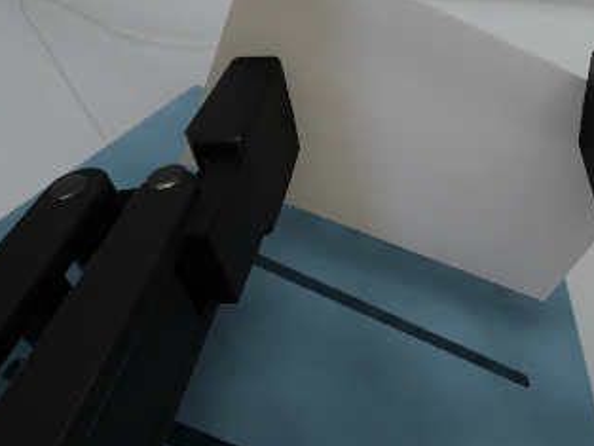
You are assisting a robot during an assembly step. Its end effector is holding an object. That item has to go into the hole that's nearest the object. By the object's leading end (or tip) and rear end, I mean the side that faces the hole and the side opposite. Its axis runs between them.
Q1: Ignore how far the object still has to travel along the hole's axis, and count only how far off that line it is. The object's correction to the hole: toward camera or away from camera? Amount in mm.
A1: Toward camera, 6 mm.
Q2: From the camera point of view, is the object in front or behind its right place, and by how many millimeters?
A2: Behind, 6 mm
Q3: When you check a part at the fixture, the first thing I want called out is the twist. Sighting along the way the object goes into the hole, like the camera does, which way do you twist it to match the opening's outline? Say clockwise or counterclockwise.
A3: clockwise
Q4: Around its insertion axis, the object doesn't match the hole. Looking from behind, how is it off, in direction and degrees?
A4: Counter-clockwise by 5°
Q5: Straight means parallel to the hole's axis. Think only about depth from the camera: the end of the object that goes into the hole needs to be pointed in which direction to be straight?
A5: Toward the camera
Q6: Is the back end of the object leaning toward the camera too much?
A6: Yes
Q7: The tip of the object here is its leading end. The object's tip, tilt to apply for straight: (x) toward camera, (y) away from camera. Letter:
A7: x
